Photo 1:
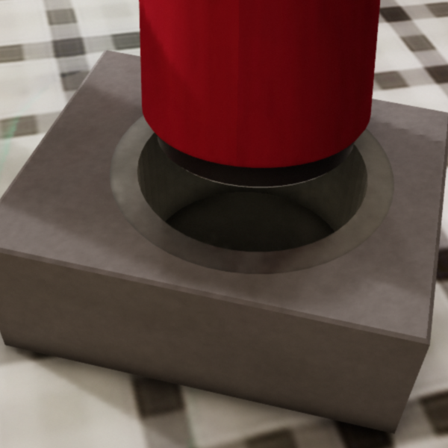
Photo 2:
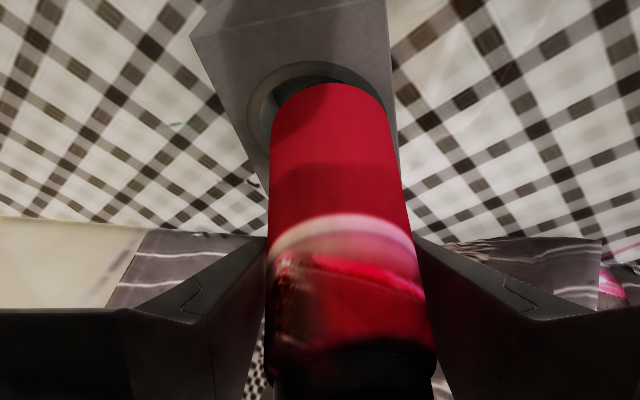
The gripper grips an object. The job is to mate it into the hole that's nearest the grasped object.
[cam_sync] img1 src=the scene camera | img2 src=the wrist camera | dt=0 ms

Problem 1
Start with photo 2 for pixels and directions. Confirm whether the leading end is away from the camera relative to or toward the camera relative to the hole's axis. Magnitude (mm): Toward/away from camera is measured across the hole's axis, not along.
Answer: toward, 3.4 mm
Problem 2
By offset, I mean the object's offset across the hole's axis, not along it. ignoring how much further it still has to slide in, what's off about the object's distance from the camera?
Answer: it's too close
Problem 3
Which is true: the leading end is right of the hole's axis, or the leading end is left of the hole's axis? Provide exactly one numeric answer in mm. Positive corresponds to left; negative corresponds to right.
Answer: -5.9
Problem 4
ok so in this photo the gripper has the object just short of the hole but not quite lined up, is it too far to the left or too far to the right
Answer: too far to the right
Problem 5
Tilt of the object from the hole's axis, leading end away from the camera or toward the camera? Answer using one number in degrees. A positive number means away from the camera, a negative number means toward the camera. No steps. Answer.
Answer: 5
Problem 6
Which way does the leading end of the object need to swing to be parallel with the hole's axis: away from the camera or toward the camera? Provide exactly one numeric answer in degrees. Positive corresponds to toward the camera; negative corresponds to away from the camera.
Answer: 5
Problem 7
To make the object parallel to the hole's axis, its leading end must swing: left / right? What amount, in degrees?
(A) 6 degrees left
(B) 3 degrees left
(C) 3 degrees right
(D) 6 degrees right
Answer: D
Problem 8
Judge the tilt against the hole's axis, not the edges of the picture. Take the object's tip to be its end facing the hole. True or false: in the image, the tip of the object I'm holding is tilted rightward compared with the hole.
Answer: False
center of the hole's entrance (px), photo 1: [253, 168]
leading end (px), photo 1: [256, 135]
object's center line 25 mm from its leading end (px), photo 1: [259, 26]
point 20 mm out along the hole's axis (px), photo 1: [257, 92]
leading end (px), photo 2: [329, 129]
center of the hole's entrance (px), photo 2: [316, 127]
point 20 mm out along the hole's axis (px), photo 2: [311, 157]
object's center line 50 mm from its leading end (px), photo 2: [336, 209]
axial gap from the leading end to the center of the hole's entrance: 3.9 mm
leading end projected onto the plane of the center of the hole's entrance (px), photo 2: [329, 123]
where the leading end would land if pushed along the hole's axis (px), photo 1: [255, 148]
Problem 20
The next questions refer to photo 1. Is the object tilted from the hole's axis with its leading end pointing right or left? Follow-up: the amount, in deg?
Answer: right, 1 degree
